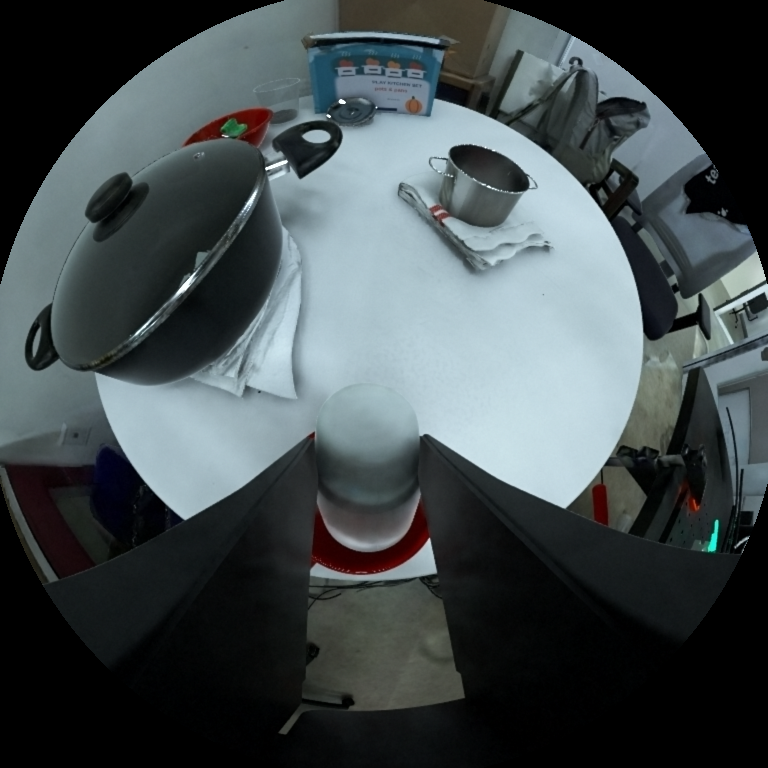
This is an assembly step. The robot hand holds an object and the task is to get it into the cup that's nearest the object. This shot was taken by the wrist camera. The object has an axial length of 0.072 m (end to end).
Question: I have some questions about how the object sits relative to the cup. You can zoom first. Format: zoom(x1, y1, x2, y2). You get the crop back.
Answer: zoom(240, 380, 560, 700)
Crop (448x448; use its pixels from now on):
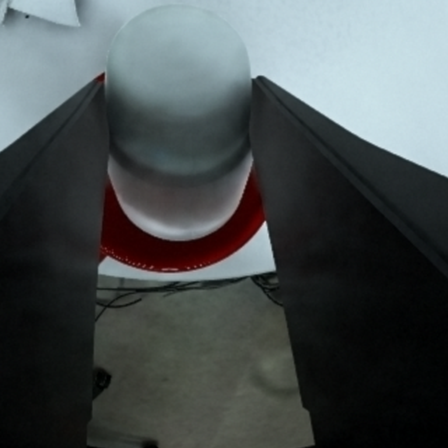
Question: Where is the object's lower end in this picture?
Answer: (179, 177)
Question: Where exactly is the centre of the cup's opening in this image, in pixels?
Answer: (167, 171)
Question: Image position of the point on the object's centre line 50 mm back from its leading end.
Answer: (179, 126)
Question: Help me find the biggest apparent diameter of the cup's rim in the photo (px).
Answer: 208 px
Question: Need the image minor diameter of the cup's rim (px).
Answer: 195 px
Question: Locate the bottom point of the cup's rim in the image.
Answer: (168, 265)
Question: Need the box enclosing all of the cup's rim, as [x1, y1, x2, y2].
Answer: [64, 67, 271, 264]
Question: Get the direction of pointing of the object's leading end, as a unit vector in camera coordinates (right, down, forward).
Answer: [-0.06, 0.64, 0.77]
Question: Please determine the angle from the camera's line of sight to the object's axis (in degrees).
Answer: 13.9°
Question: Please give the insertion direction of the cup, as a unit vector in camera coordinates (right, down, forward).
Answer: [-0.07, 0.21, 0.98]
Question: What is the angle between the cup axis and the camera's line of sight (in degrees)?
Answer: 12.8°
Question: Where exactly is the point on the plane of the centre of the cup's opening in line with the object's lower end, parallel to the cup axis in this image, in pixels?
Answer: (178, 168)
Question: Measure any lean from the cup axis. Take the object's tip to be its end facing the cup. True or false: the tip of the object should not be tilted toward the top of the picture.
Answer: False
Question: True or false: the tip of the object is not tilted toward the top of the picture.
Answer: True
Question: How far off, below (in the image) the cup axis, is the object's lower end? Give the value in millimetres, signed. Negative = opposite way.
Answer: -1.3
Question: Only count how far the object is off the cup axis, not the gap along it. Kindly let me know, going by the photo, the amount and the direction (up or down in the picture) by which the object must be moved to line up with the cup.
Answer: Down, 1.3 mm
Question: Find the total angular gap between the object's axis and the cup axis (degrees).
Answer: 27.7°
